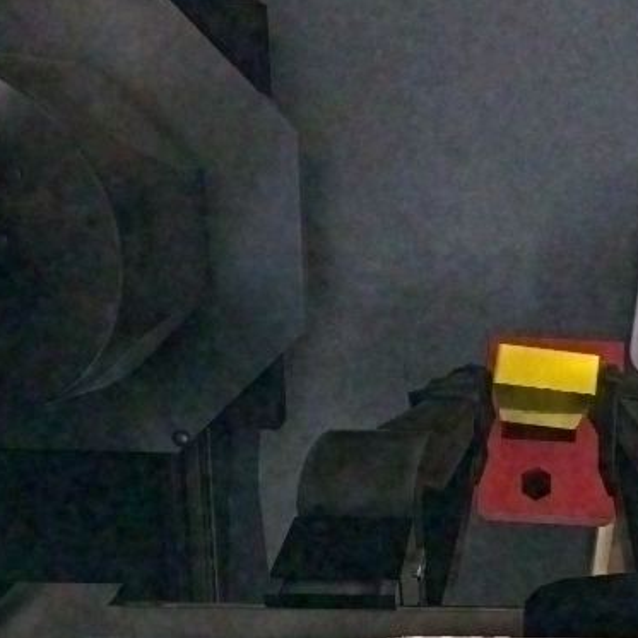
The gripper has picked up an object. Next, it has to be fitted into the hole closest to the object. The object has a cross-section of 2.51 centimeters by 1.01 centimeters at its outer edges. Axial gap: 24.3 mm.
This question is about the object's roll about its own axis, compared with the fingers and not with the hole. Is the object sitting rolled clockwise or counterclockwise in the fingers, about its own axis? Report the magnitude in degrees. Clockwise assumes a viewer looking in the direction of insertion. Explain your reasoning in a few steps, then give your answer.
Across its leading end, its midline runs from [502, 406] to [576, 415]
Square in the fingers, that would run from [502, 409] to [576, 412]
So it's rolled about 5° clockwise
Answer: Clockwise, 5 degrees
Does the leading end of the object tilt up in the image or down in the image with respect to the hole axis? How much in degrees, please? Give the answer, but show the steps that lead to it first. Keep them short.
Leading end at [539, 411]
50 mm back along its center line: [543, 386]
If it were straight, that would be at [541, 373]
The difference has a component of 12.3 px down in the image
At about 3.59 px/mm, that's 12.3 / 3.59 = 3.4 mm
Its back end leans asin(3.4 / 50) = 4° that way, so its leading end points up in the image
Answer: Up, 4 degrees
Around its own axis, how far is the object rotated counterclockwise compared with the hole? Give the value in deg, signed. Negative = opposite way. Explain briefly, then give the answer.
Across its leading end, its midline runs from [502, 406] to [576, 415]
Matched to the hole, that would run from [502, 408] to [576, 413]
So it's rolled about 4° clockwise
Answer: -4
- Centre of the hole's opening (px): [539, 423]
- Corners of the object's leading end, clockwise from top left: [504, 392], [577, 401], [574, 429], [500, 420]
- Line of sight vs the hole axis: 11 degrees
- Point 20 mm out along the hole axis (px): [539, 412]
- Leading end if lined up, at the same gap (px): [539, 410]
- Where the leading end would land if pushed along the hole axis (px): [538, 424]
